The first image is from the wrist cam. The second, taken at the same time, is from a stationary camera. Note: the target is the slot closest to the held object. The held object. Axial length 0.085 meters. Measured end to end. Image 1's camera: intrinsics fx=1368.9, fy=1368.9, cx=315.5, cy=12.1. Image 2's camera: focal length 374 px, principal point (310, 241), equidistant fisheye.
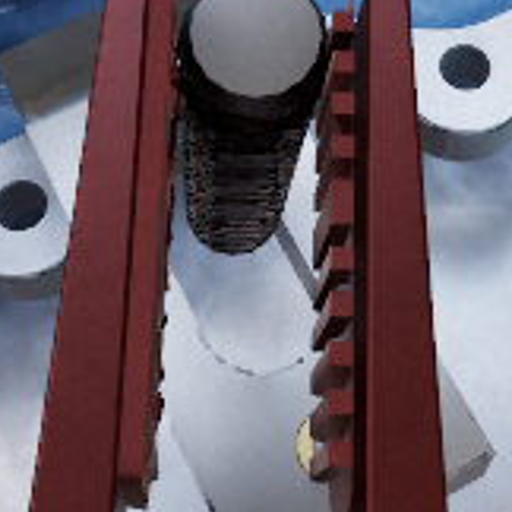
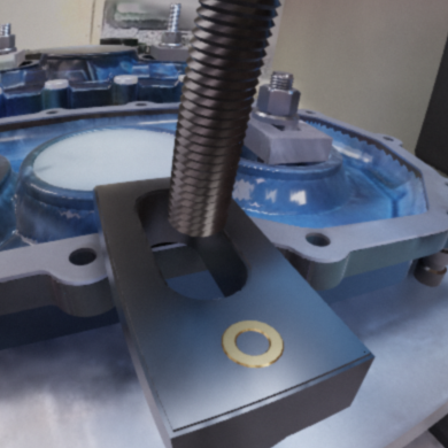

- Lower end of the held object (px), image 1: (233, 207)
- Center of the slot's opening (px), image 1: (219, 227)
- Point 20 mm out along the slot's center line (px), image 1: (208, 179)
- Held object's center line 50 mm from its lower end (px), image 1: (244, 125)
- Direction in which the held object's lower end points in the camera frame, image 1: [-0.08, 0.33, 0.94]
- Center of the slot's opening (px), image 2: (185, 234)
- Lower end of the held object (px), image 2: (197, 215)
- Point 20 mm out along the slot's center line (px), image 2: (188, 158)
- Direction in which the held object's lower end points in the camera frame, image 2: [-0.30, 0.72, 0.63]
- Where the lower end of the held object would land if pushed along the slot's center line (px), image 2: (196, 231)
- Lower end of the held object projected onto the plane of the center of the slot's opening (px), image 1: (235, 217)

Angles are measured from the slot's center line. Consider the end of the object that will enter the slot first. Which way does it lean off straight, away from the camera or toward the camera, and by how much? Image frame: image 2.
Away from the camera, 10°

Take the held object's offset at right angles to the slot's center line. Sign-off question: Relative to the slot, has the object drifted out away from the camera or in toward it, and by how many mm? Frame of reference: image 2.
Out away from the camera, 1 mm

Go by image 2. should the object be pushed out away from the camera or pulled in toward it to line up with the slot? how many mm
pulled in toward the camera, 1 mm

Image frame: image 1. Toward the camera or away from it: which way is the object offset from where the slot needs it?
Away

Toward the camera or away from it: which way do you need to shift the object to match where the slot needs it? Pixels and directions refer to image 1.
Toward
